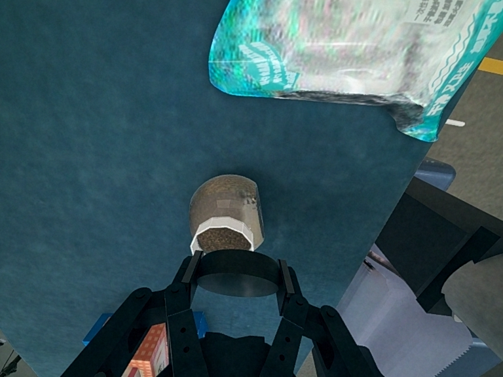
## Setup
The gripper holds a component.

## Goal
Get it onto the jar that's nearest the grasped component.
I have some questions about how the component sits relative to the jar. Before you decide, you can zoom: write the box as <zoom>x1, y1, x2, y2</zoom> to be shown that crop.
<zoom>170, 180, 320, 330</zoom>
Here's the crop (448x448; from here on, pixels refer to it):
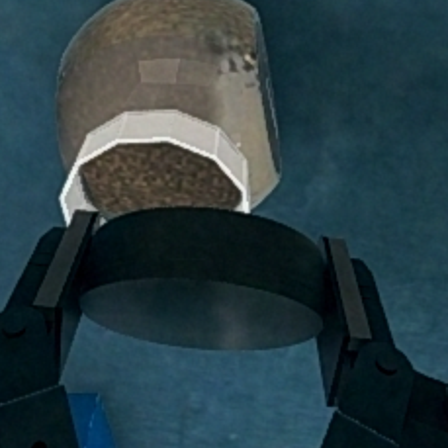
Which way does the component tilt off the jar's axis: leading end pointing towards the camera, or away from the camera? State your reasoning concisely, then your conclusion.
Leading end at [207, 255]
10 mm back along its center line: [203, 292]
If it were straight, that would be at [204, 285]
The difference has a component of 9.3 px away from the camera
At about 2.54 px/mm, that's 9.3 / 2.54 = 3.7 mm
Its back end leans asin(3.7 / 10) = 22° that way, so its leading end points towards the camera
Final answer: Towards
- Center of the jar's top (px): [155, 213]
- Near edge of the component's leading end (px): [221, 207]
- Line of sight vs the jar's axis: 46°
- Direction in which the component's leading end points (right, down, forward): [0.06, -0.74, 0.67]
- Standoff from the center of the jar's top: 13.9 mm
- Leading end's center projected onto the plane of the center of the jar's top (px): [211, 218]
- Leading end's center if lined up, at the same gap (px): [148, 249]
